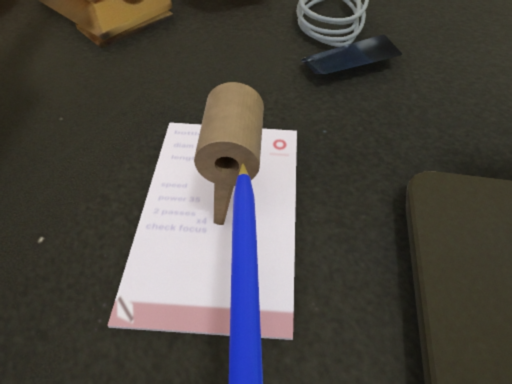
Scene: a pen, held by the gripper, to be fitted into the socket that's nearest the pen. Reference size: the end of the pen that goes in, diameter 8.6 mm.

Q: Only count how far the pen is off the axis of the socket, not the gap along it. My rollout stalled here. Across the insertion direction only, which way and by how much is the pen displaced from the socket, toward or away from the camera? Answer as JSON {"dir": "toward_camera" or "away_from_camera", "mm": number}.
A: {"dir": "toward_camera", "mm": 2.4}
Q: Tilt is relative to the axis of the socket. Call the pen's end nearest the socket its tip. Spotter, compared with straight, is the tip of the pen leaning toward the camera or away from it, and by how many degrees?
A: Away from the camera, 10°
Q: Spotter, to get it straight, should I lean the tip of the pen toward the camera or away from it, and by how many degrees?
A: Toward the camera, 10°
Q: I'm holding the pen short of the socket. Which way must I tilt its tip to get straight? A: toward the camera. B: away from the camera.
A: A
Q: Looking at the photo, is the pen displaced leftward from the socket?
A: No
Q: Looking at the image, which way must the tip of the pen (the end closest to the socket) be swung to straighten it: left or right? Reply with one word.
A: right
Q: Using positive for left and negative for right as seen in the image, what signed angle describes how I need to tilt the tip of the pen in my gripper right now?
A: -4°
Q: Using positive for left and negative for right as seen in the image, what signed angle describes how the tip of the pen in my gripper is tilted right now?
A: 4°
